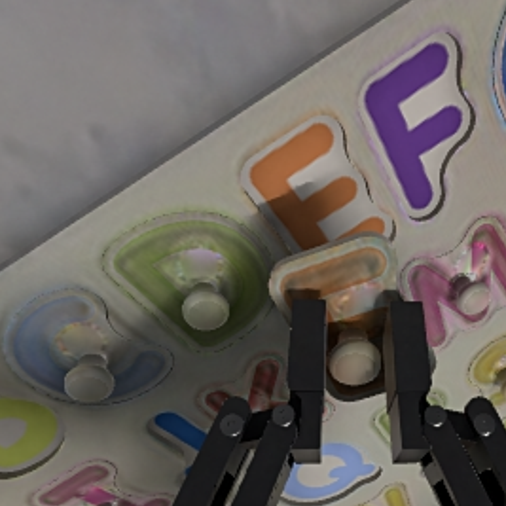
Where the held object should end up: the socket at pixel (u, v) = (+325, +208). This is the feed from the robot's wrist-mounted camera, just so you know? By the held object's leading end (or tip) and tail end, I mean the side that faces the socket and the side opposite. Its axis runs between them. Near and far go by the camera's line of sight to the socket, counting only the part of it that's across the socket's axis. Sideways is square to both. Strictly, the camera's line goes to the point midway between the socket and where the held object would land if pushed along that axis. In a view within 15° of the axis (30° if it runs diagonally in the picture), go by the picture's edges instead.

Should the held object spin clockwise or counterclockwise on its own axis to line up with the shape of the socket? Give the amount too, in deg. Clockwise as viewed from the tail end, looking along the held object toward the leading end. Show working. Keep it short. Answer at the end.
Across its leading end, its midline runs from (302, 341) to (415, 302)
Matched to the socket, that would run from (306, 348) to (412, 295)
So it's rolled about 8° clockwise
=> counterclockwise, 8°
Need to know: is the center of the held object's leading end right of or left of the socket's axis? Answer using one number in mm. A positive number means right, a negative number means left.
-7.8
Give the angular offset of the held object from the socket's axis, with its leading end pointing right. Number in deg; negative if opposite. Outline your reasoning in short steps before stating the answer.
Leading end at (358, 322)
10 mm back along its center line: (360, 346)
If it were straight, that would be at (371, 346)
The difference has a component of 9.2 px left
At about 4.24 px/mm, that's 9.2 / 4.24 = 2.2 mm
Its tail end leans asin(2.2 / 10) = 13° that way, so its leading end points right
=> +13
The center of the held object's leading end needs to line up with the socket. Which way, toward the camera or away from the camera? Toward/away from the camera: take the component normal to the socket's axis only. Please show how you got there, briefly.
Leading end at (358, 322), socket at (325, 208)
Gap along the axis ≈ 35.6 mm
Pushed straight in, it lands at (322, 256)
Its miss has a component of 39.5 px away from the camera
Scale that way ≈ 3.03 px/mm
Offset = 39.5 / 3.03 = 13.0 mm
=> toward
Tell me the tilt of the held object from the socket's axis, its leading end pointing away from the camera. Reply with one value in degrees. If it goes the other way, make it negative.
+9
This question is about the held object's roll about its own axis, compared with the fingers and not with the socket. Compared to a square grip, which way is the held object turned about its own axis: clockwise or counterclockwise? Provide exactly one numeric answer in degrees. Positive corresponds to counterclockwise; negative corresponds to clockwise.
+23
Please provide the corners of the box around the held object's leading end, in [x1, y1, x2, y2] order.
[259, 219, 440, 401]
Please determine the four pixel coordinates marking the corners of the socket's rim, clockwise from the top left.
(228, 173), (329, 100), (403, 237), (321, 292)
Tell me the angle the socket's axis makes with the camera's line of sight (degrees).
27°
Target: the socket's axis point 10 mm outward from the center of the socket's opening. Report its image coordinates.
(334, 223)
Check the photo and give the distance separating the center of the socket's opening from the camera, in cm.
14.2 cm
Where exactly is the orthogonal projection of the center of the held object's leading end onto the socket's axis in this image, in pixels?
(364, 269)
